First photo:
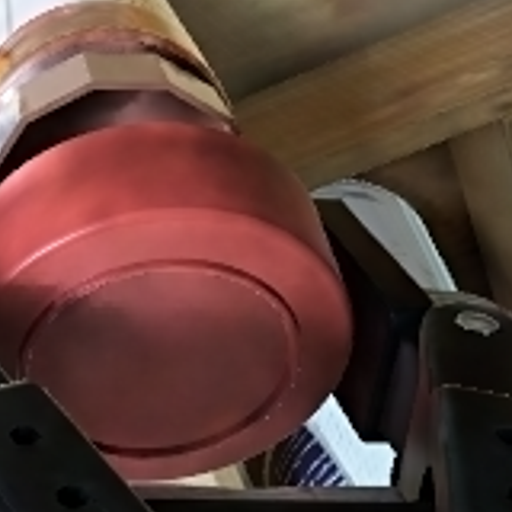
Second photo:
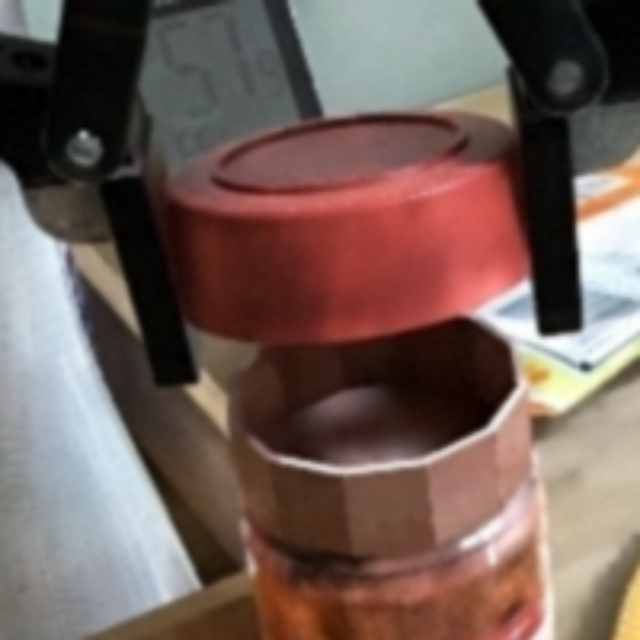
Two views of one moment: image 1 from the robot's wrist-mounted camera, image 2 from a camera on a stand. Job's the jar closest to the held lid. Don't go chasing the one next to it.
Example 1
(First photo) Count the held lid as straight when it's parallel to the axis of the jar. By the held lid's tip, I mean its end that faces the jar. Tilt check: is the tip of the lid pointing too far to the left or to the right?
right
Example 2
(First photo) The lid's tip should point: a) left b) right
a
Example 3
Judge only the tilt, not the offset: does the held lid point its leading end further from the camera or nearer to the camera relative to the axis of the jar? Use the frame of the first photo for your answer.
nearer
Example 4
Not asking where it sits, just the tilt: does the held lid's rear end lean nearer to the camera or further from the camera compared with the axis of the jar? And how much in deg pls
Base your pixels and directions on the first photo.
further, 11.8°
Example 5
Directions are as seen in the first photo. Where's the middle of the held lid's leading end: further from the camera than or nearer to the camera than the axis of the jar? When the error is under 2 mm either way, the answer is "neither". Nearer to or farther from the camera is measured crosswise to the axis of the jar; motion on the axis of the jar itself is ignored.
neither
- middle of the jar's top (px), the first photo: x=120, y=214
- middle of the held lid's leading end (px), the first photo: x=138, y=271
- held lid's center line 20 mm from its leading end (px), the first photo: x=159, y=366
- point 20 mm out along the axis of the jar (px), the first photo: x=138, y=271
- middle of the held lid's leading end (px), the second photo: x=358, y=279
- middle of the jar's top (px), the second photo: x=375, y=382
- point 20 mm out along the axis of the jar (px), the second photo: x=358, y=275
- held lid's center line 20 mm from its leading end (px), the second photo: x=338, y=153
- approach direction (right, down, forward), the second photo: [0.11, 0.76, 0.65]
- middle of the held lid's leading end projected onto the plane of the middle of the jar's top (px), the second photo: x=373, y=379
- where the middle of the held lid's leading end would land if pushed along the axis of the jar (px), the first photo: x=121, y=217
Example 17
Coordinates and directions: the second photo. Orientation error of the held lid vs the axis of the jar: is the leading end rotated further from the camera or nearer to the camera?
nearer
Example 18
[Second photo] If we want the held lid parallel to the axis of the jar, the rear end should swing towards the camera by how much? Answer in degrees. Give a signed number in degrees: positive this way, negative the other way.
12.3
